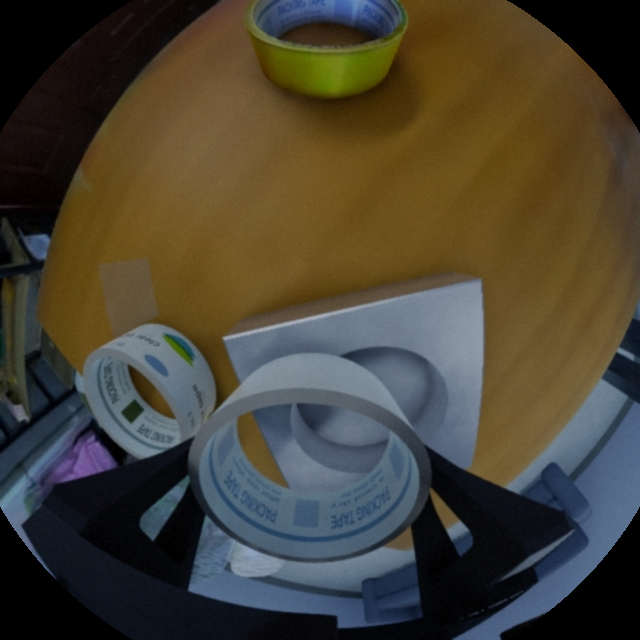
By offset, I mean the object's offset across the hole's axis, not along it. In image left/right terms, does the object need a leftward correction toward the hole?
No
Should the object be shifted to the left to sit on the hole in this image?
No
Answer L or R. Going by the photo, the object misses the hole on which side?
L
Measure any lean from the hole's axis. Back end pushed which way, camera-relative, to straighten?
Away from the camera.
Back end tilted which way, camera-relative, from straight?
Toward the camera.
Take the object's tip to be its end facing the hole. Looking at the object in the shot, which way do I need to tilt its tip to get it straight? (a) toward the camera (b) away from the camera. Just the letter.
a
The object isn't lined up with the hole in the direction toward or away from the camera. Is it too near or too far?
Too near
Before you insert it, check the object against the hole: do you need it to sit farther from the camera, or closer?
Farther
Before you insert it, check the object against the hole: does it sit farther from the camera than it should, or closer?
Closer
